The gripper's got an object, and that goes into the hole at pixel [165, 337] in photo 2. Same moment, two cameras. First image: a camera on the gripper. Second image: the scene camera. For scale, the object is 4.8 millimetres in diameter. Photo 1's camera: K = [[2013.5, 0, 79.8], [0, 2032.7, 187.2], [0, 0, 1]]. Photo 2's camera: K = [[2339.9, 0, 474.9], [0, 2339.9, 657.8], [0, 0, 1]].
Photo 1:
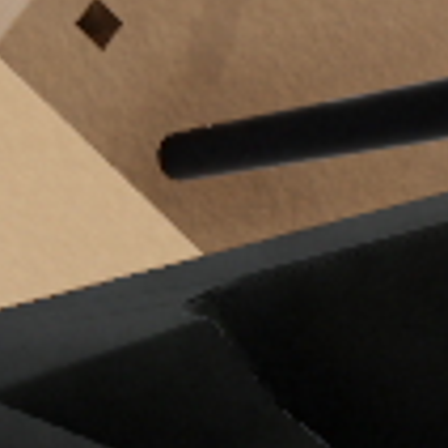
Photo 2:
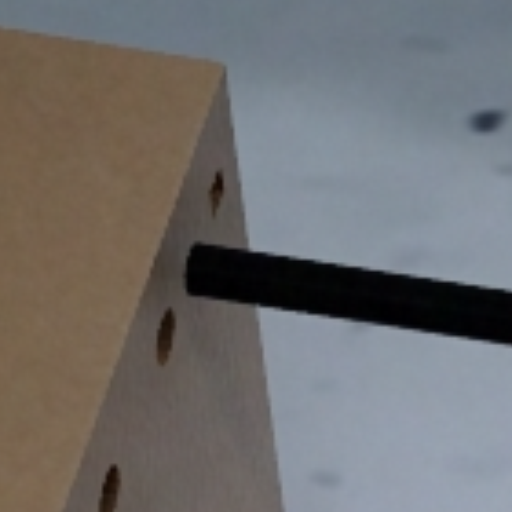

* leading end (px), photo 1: (179, 156)
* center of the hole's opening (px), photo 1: (223, 147)
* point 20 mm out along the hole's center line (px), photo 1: (344, 112)
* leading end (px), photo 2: (193, 269)
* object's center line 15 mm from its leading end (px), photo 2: (353, 293)
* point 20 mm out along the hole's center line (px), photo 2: (377, 374)
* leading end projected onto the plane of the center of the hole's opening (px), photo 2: (170, 265)
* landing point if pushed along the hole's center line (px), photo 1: (167, 160)
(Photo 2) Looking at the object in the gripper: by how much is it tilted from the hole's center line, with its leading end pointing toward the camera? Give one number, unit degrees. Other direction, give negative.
-3
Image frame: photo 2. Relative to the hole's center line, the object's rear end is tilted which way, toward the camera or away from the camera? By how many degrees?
toward, 3°
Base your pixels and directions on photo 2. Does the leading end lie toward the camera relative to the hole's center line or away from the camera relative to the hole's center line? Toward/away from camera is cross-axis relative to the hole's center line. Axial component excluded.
toward
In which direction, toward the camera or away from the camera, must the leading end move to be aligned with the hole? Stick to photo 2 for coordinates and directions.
away
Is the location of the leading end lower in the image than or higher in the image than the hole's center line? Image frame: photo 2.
higher
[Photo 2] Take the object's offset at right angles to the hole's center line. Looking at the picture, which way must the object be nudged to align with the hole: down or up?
Down
